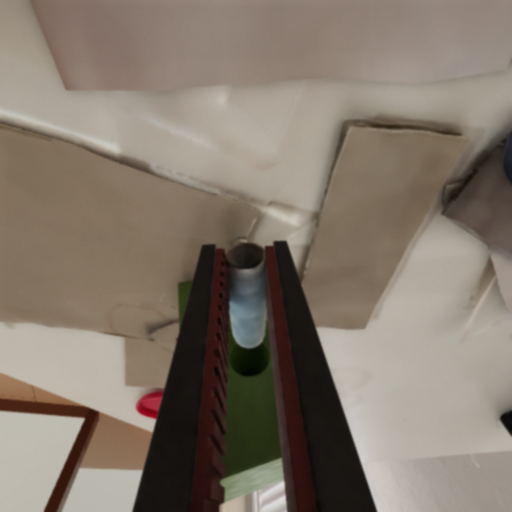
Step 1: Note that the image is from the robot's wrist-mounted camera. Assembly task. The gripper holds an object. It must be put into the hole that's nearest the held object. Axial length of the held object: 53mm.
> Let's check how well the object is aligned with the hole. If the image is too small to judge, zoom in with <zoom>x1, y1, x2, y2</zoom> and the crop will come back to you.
<zoom>130, 200, 330, 400</zoom>
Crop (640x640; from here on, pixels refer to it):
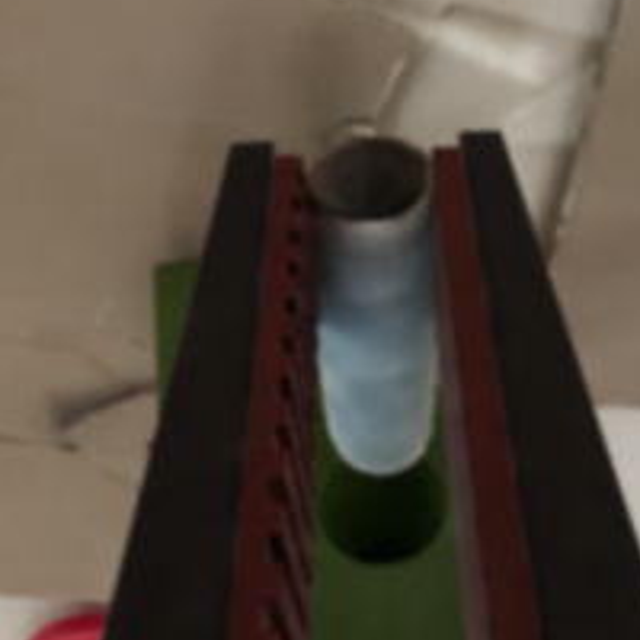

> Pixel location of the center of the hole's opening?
[383, 503]

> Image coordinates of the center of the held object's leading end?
[381, 433]

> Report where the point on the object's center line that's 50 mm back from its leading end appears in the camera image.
[372, 198]

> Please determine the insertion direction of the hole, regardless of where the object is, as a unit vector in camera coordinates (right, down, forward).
[0.01, 0.80, 0.59]

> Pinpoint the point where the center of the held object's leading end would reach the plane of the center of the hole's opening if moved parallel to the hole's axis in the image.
[385, 512]

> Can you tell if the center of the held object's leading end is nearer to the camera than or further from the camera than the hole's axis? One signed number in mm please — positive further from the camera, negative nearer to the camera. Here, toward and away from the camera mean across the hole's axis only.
-1.7

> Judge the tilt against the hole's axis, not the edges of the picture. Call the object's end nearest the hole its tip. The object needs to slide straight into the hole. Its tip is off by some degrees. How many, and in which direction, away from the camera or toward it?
6 degrees, away from the camera.
